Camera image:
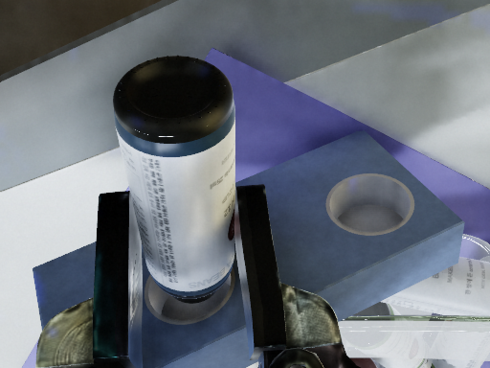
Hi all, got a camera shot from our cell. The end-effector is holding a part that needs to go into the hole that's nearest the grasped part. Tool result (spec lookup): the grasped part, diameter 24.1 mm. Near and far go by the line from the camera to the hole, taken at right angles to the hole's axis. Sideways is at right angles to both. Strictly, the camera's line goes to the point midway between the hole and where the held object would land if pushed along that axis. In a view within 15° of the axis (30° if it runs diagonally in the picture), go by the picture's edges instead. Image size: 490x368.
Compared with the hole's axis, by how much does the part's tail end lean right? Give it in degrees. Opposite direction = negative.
8
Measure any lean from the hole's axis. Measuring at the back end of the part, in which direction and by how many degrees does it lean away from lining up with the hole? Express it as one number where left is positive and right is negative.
-8°
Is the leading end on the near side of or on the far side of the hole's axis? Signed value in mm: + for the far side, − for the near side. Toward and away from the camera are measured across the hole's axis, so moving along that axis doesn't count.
-1.2
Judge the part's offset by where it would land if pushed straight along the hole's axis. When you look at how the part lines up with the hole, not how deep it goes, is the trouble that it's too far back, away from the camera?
No
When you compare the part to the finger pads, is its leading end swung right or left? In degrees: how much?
0°
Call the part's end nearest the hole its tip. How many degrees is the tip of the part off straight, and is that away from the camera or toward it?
10°, away from the camera
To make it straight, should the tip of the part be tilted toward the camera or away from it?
The tip should be tilted 10° toward the camera.
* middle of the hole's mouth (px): (189, 284)
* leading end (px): (193, 278)
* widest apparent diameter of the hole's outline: 85 px
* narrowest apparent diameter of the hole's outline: 65 px
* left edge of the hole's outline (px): (149, 300)
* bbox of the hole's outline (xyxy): [148, 251, 230, 320]
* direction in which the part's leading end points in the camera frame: [-0.02, 0.65, 0.76]
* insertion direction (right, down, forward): [0.17, 0.72, 0.67]
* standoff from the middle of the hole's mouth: 3.0 mm
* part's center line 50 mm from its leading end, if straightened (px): (142, 145)
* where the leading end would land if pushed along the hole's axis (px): (195, 284)
